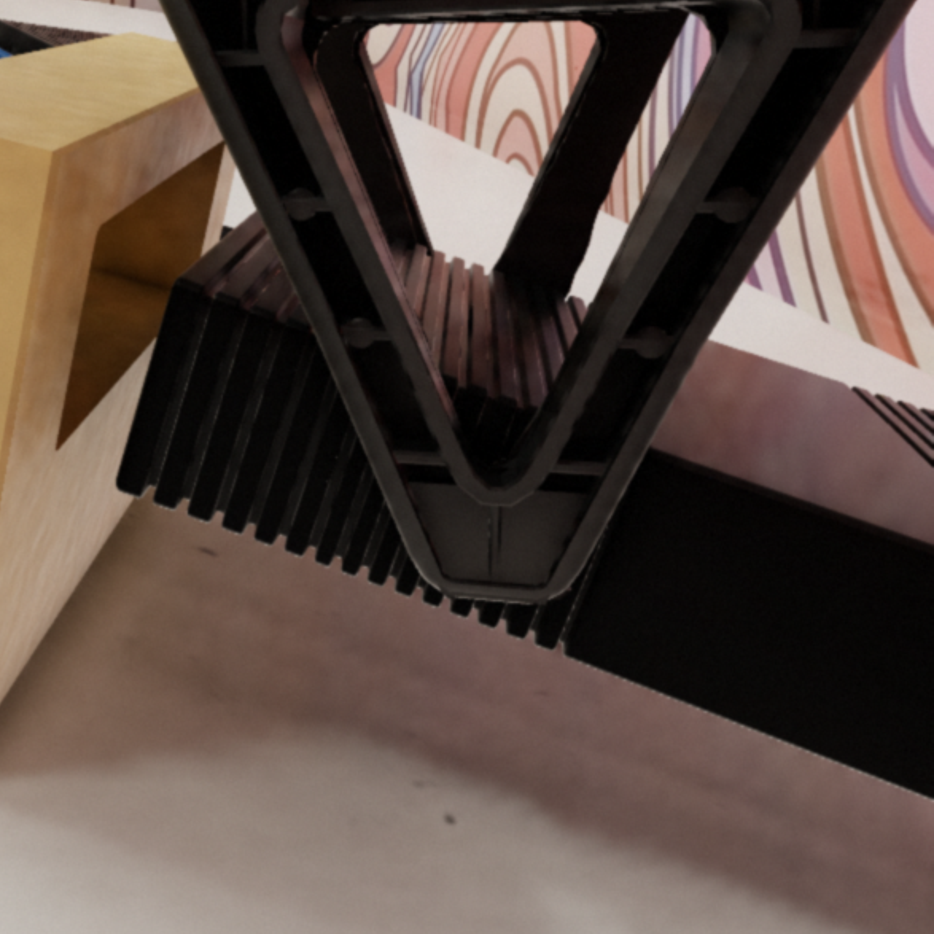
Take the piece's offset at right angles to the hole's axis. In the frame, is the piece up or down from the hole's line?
It's down from the line in the frame.
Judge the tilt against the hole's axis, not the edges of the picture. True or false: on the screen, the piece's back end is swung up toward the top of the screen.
False
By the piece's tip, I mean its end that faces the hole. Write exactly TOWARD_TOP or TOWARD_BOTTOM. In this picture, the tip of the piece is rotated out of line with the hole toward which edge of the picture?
TOWARD_TOP
